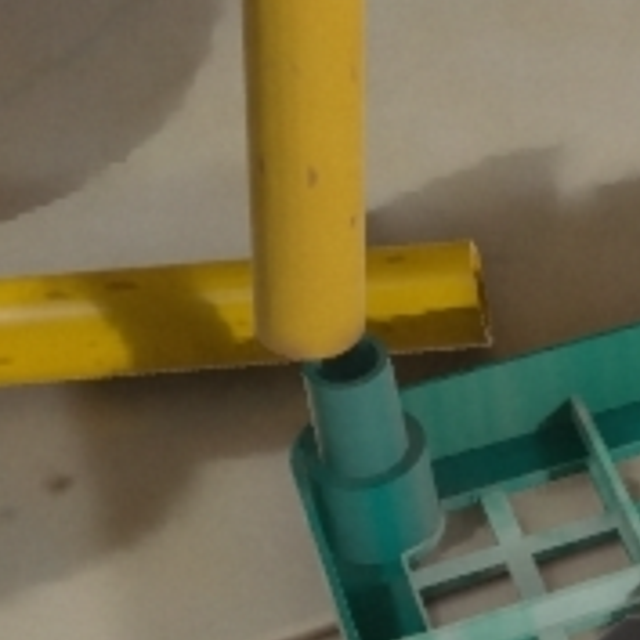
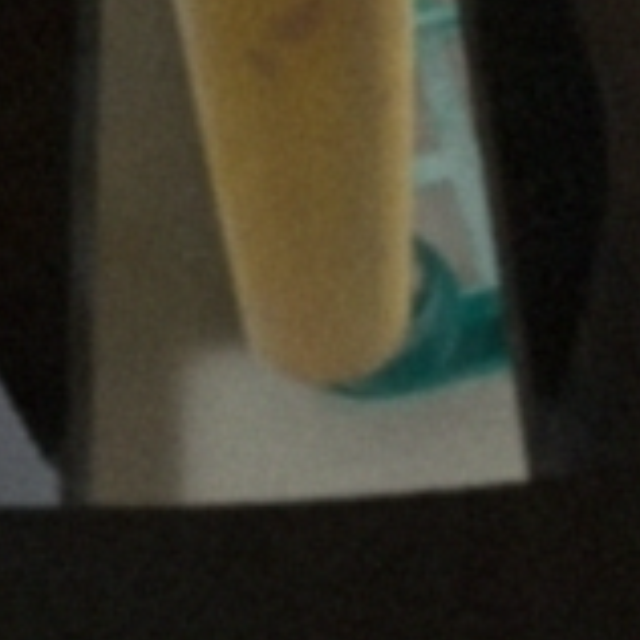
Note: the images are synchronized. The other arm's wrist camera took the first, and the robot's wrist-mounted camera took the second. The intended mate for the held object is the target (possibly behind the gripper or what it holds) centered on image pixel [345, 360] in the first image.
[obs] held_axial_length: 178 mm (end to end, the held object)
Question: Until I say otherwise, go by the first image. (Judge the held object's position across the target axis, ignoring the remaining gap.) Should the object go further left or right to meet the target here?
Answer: right
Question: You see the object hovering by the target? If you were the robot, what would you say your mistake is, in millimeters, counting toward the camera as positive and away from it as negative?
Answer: -6.3 mm
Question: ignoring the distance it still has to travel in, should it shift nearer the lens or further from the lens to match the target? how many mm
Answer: nearer the lens, 6.3 mm
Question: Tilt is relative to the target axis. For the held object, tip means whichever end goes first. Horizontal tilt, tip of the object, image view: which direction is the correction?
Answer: Right
